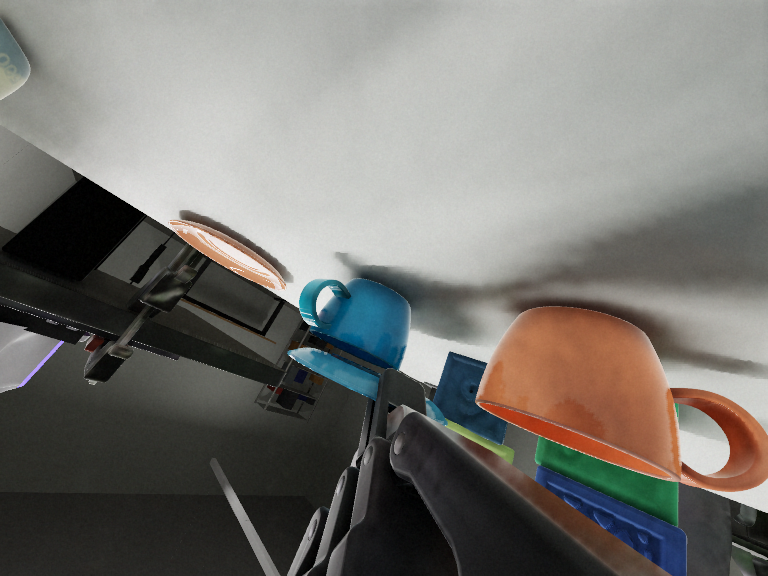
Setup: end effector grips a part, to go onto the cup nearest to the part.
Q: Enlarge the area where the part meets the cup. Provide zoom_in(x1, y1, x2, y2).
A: zoom_in(210, 270, 480, 540)
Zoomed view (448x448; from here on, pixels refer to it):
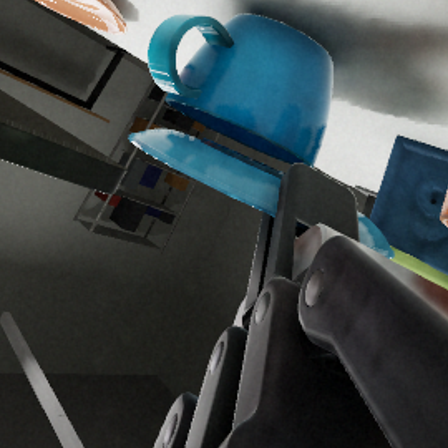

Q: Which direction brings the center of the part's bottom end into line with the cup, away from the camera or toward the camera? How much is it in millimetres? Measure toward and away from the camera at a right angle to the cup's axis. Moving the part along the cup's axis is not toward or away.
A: Hard to tell from this view: somewhere between 17.0 mm toward and 8.0 mm away. A closer look or another angle would help.

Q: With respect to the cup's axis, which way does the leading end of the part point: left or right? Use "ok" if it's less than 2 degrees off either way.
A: ok

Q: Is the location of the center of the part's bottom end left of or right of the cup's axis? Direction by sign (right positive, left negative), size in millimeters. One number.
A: 15.0

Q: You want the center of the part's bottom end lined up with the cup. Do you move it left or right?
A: left

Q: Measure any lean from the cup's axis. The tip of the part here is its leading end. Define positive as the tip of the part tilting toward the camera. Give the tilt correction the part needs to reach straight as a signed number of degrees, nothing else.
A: -4

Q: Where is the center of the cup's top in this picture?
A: [238, 135]

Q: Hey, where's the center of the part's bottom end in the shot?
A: [269, 167]

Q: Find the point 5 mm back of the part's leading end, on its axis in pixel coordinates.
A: [263, 180]

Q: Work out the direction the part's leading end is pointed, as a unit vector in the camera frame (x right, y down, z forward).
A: [0.39, -0.88, 0.28]

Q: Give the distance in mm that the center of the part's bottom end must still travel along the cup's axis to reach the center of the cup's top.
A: 5.2 mm

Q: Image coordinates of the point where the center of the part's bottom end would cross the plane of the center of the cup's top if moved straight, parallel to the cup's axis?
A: [275, 153]
